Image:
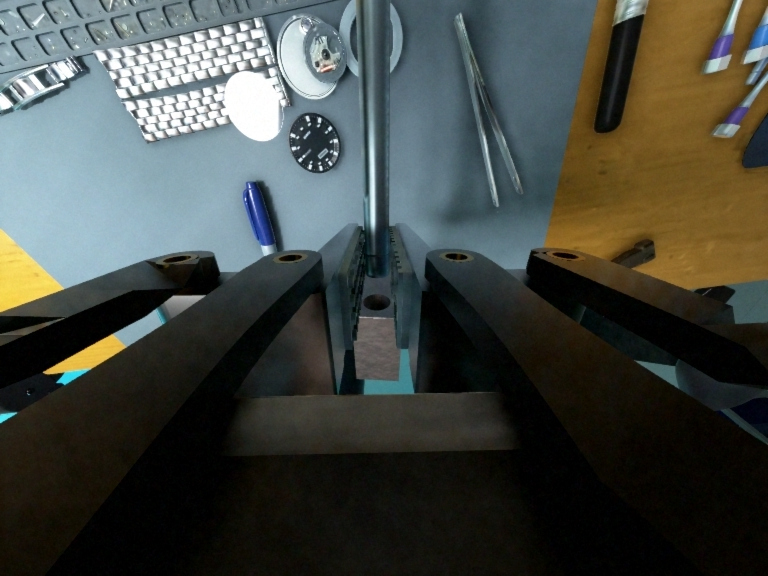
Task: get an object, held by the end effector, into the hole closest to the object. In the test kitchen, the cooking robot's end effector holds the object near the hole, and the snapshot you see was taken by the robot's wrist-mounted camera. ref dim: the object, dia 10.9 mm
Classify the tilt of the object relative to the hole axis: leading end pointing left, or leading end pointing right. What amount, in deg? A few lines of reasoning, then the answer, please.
Leading end at (377,274)
50 mm back along its center line: (375,152)
If it were straight, that would be at (376,152)
The difference has a component of 0.9 px left
At about 2.71 px/mm, that's 0.9 / 2.71 = 0.3 mm
Its tail end leans asin(0.3 / 50) = 0° that way
Final answer: 0°
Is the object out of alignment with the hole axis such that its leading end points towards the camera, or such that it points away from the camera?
towards
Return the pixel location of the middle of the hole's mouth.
(376,302)
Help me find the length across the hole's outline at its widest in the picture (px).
27
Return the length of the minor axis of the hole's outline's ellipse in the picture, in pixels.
16
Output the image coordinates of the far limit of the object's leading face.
(377,270)
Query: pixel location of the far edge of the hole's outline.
(376,294)
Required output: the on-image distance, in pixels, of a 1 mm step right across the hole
2.0
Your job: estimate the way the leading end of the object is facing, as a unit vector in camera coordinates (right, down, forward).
[0.00, 0.91, 0.41]
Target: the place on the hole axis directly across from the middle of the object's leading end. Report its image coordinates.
(376,274)
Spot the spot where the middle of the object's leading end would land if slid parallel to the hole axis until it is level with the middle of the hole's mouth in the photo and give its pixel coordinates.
(377,301)
